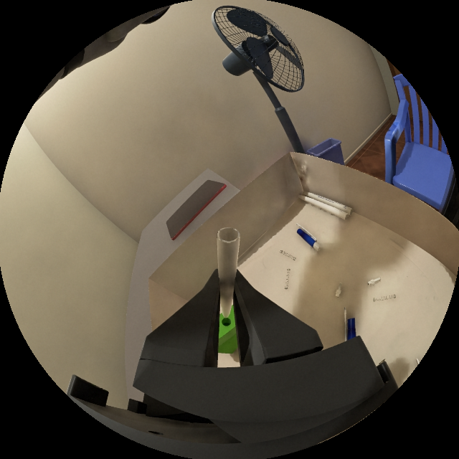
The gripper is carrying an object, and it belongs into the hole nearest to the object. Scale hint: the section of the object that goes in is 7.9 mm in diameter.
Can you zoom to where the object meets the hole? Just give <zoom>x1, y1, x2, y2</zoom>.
<zoom>180, 240, 280, 340</zoom>
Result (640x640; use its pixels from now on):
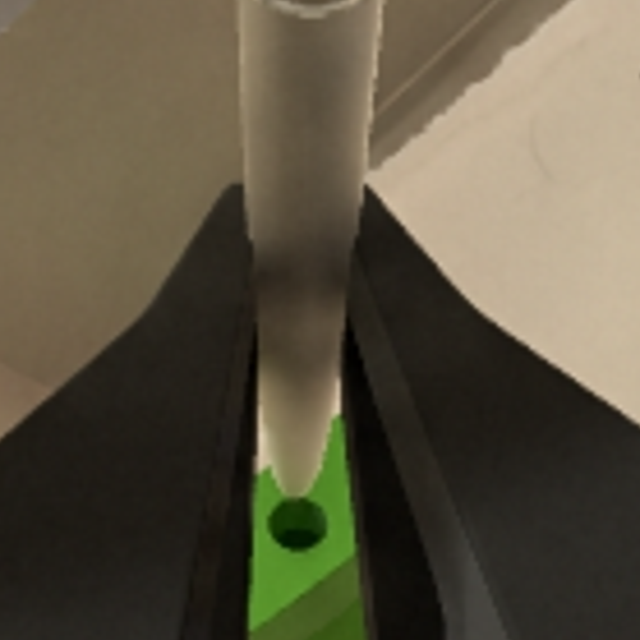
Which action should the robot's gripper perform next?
Swing the object's rear end 3° farther from the camera, pivoting on its leading end. Move the object 1.8 mm closer to the camera. Then slide it straight in.
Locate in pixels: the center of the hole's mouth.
[297, 523]
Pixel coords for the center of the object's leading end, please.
[294, 485]
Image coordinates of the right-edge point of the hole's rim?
[328, 523]
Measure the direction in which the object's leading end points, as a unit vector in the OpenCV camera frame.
[-0.03, 0.76, 0.64]
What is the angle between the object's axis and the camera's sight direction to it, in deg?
19
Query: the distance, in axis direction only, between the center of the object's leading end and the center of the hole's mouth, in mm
13.0
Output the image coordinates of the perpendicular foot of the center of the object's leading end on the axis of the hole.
[297, 496]
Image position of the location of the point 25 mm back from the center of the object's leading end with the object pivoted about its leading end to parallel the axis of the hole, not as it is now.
[293, 416]
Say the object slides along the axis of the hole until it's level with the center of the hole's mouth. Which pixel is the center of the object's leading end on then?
[295, 513]
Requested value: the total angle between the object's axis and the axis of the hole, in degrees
3
